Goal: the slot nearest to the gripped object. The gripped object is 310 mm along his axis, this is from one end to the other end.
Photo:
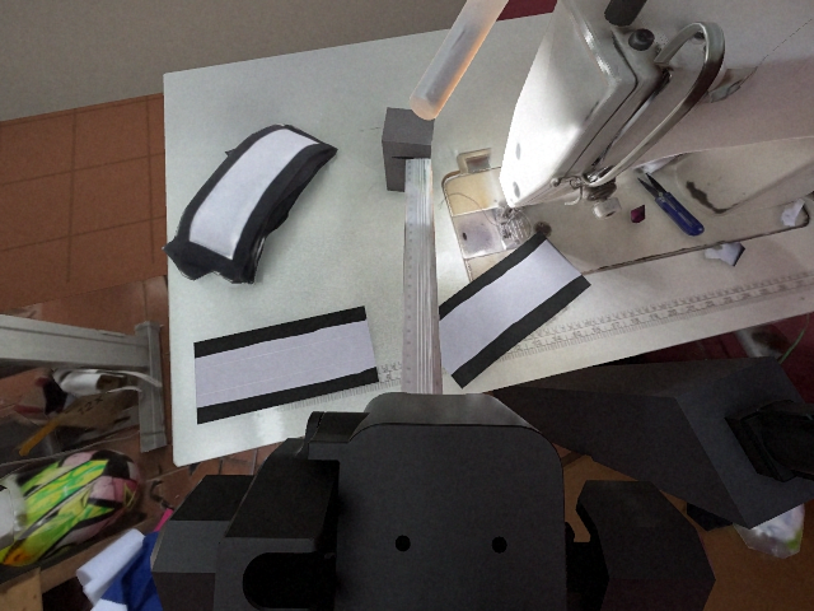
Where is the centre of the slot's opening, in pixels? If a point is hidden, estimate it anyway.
(405, 157)

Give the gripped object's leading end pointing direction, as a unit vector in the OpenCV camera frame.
[0.01, -0.88, 0.47]

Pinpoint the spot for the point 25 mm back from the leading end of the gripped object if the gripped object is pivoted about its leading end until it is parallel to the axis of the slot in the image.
(415, 177)

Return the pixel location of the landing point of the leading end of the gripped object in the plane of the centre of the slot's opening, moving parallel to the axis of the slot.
(418, 157)

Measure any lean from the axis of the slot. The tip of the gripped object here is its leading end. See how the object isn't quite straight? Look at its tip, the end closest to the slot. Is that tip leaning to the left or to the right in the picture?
Left

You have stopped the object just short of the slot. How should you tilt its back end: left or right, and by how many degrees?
Left, 5°

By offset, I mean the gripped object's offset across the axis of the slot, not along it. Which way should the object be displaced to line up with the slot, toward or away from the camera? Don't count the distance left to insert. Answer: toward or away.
away

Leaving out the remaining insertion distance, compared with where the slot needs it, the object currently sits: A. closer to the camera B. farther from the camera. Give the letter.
A

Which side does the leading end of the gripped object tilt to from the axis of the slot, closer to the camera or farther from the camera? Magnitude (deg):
14° farther

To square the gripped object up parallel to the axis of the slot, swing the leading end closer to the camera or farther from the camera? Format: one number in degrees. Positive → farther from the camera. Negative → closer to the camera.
-14

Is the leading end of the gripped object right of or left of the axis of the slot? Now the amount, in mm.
15 mm right

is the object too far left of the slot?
no
